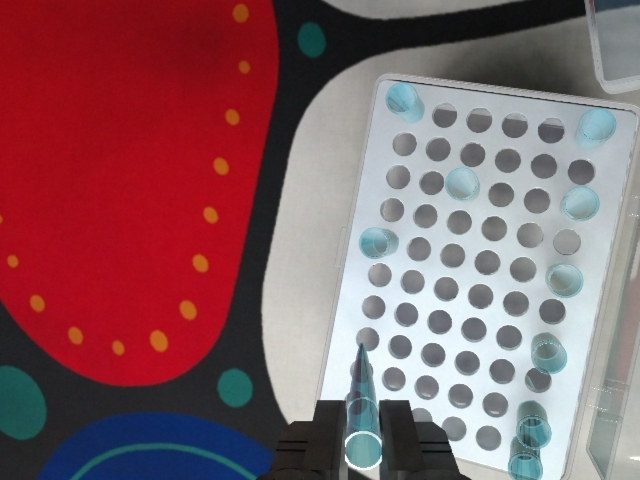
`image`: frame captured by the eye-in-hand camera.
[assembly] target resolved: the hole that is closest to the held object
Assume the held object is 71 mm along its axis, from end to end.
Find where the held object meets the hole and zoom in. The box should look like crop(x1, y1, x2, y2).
crop(310, 310, 410, 410)
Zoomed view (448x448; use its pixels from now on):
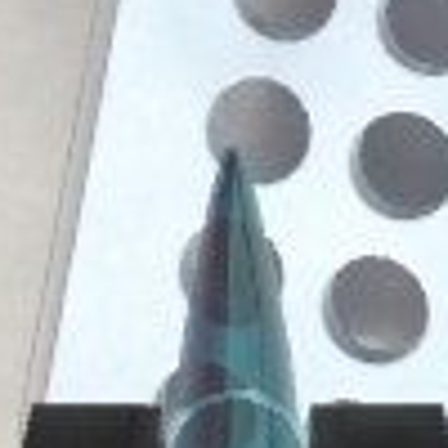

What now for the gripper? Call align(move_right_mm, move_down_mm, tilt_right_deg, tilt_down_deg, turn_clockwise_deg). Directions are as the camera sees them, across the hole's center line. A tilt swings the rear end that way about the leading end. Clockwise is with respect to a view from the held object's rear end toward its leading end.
align(1.7, -1.7, -12, -8, 0)

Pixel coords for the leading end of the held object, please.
(232, 155)

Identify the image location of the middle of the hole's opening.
(258, 130)

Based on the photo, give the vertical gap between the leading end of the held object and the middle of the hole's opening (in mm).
0.9

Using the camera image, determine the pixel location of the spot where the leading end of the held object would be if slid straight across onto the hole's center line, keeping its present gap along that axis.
(255, 132)

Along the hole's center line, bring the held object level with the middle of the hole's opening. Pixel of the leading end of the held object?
(235, 153)
